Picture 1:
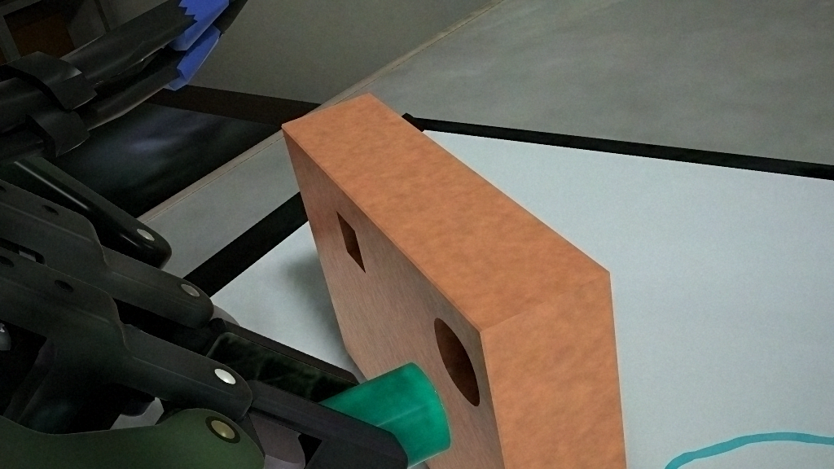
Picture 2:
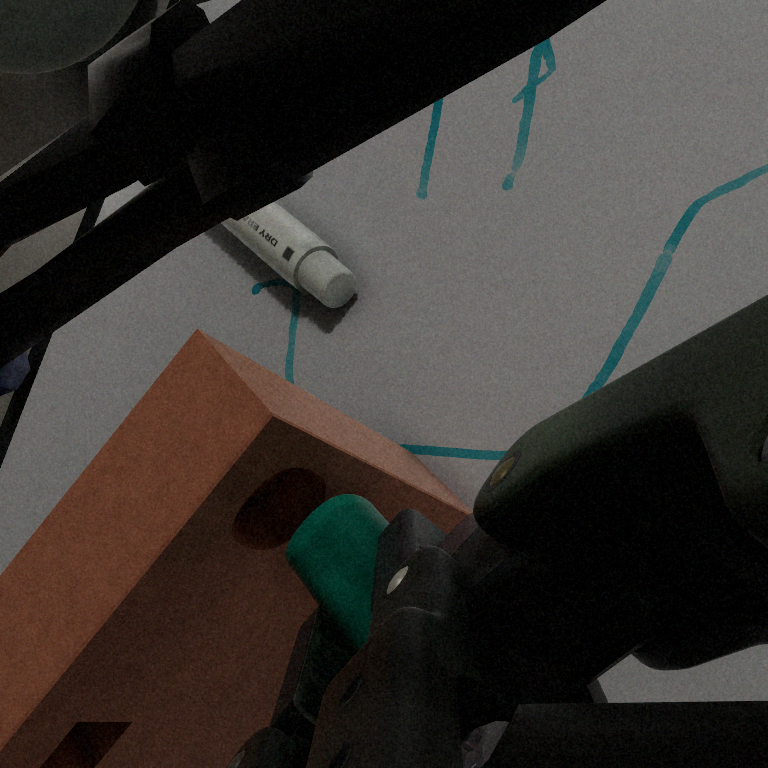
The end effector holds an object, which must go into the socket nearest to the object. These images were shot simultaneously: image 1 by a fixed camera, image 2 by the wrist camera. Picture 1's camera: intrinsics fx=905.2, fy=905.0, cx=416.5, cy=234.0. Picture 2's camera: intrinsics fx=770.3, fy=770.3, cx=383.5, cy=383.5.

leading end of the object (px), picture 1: (430, 404)
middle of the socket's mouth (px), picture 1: (456, 361)
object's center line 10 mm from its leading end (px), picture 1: (387, 424)
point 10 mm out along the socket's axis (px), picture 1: (414, 381)
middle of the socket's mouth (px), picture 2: (280, 509)
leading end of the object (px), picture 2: (330, 533)
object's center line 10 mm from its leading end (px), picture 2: (360, 569)
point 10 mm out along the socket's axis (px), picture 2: (308, 544)
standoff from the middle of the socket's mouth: 8.7 mm
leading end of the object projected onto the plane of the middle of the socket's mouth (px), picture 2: (306, 503)
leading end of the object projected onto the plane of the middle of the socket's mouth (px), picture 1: (466, 387)

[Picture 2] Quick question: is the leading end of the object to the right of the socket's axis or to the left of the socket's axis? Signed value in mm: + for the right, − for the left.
4.4

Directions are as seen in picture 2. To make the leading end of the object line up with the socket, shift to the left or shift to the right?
left

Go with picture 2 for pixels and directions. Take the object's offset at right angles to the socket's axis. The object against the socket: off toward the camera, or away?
away

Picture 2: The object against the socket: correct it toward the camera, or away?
toward the camera

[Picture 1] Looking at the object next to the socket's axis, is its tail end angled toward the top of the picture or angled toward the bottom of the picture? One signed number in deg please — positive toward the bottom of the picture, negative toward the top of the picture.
-1
